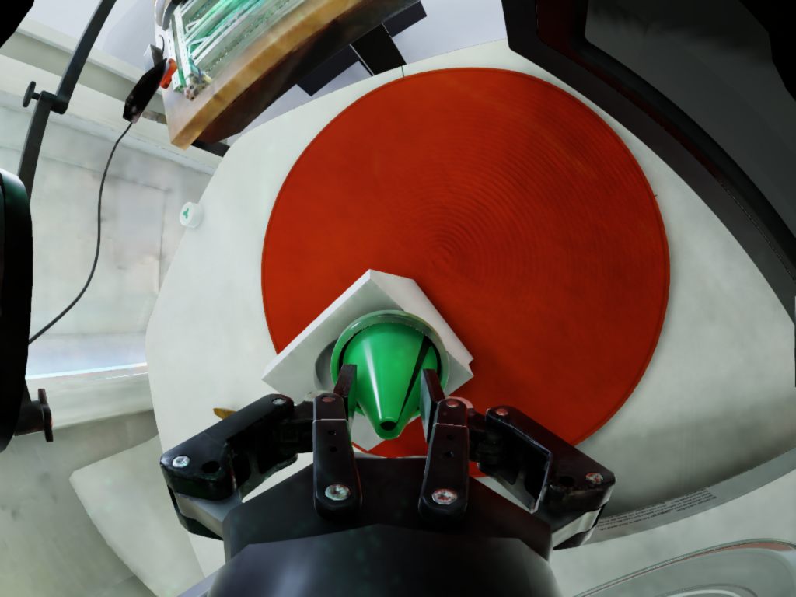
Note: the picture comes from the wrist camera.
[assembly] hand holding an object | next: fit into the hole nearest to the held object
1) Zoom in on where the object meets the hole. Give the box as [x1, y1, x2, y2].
[210, 200, 530, 520]
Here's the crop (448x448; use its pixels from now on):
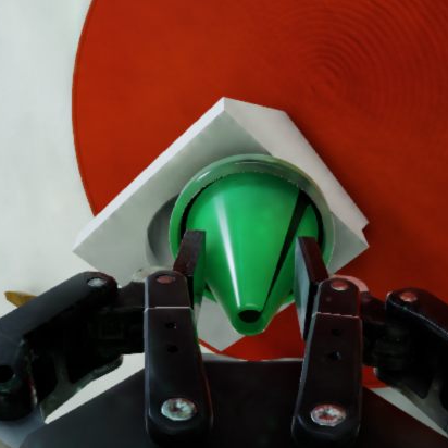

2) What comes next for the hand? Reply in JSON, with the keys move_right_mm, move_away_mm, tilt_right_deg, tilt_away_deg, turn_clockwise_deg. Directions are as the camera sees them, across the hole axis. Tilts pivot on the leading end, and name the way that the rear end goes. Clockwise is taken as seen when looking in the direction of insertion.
{"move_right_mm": -14.4, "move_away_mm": 15.2, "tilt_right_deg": 5, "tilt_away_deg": 12, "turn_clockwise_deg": 0}

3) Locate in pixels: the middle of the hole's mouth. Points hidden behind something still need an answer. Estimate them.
[221, 249]

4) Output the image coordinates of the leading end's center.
[252, 231]

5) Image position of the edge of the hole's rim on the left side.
[145, 254]

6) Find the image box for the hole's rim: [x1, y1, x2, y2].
[144, 183, 296, 304]

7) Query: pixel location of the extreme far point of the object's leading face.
[256, 299]

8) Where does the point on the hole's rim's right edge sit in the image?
[297, 242]

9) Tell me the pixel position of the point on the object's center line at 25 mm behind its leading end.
[251, 257]

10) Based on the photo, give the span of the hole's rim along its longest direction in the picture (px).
153

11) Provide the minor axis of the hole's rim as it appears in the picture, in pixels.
120

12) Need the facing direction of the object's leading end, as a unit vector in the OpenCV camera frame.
[-0.01, -0.23, 0.97]

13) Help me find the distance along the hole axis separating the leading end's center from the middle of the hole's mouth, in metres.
0.0087

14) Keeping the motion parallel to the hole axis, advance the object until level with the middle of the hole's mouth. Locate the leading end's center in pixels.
[250, 220]

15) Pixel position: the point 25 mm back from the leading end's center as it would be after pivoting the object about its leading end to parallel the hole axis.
[257, 268]
